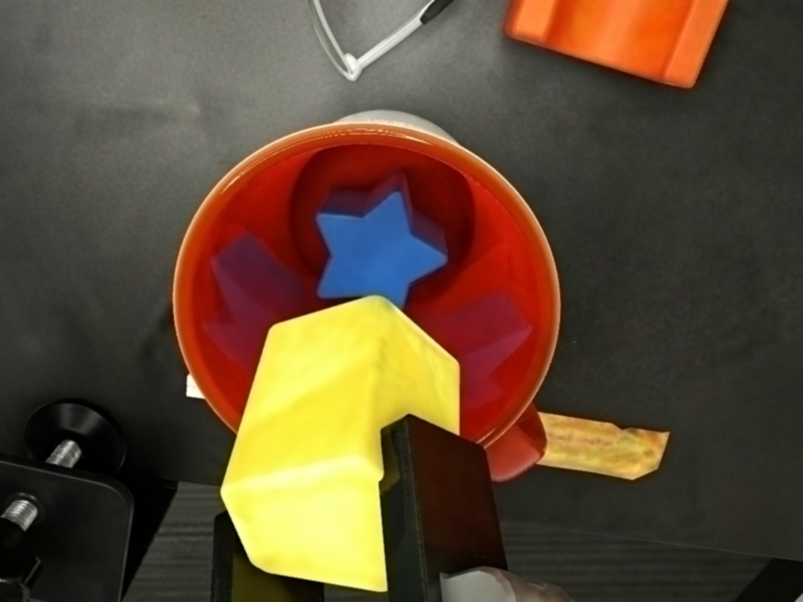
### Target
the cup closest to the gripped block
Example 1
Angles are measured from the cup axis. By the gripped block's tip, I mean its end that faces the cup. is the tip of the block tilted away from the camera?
no
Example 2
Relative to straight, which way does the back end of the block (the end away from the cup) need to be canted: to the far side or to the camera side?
Camera side
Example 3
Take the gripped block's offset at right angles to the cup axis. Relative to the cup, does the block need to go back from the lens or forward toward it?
Forward toward the lens, 4 mm.
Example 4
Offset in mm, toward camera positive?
-4 mm
